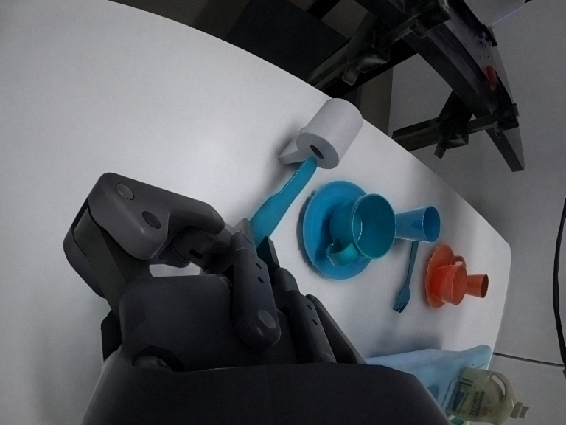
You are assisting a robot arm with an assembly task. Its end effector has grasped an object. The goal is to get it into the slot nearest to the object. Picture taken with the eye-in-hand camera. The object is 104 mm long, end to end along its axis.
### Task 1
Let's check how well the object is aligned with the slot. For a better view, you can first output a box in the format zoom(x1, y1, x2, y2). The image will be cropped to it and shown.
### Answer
zoom(250, 130, 350, 230)
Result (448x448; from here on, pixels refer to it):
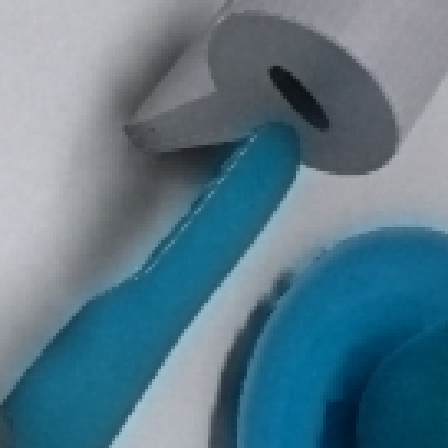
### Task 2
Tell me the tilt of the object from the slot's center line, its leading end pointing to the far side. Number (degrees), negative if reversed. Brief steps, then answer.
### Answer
If it were straight, the object would be seen about 57° from end-on
It's seen about 46° from end-on
Its back end leans 57 - 46 = 11° to the near side, so its leading end points to the far side
Answer: 11
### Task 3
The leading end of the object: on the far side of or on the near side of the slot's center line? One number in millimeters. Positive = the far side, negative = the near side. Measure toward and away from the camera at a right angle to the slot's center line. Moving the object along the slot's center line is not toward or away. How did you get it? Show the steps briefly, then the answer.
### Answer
Leading end at (292, 131), slot at (299, 98)
Gap along the axis ≈ 2.1 mm
Pushed straight in, it lands at (297, 123)
Its miss has a component of 21.0 px to the far side
Scale that way ≈ 3.23 px/mm
Offset = 21.0 / 3.23 = 6.5 mm
Answer: 6.5
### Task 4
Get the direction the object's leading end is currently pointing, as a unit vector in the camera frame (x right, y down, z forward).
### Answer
[0.51, -0.69, 0.50]
